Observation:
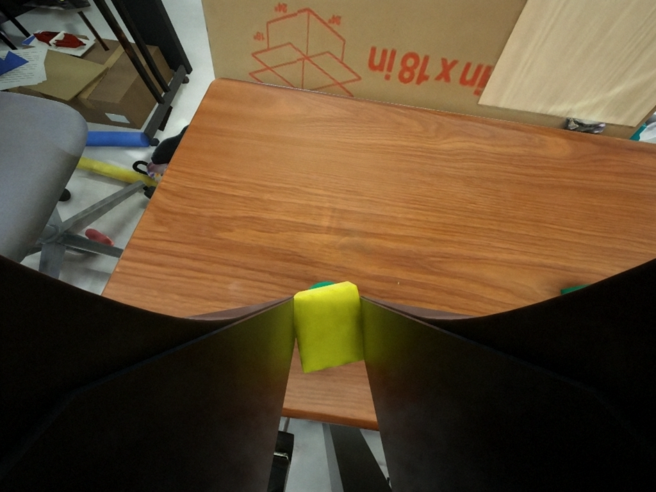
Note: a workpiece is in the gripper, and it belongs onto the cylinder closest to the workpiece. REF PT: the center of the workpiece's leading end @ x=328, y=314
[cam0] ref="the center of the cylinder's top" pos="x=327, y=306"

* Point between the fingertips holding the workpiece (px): x=325, y=304
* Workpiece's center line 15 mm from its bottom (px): x=329, y=321
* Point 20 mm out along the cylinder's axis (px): x=329, y=301
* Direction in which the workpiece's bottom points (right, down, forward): [-0.01, 0.09, 1.00]
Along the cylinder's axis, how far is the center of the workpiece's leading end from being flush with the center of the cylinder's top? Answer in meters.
Hard to tell from nearly end-on: roughly 0.0000 to 0.0100 m. A look from the side would help.
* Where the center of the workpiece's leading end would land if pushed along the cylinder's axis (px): x=328, y=315
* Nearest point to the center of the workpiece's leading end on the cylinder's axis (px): x=327, y=305
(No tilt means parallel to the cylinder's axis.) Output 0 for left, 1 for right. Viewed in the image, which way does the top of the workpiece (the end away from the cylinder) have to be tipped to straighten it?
1
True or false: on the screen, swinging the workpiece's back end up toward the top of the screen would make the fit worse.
False
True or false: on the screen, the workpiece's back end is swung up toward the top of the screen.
False
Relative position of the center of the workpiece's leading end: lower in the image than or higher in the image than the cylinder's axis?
Lower
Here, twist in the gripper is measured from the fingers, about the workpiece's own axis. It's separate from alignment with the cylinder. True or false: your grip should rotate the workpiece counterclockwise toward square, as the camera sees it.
False
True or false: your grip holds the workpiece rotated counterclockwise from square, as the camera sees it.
True
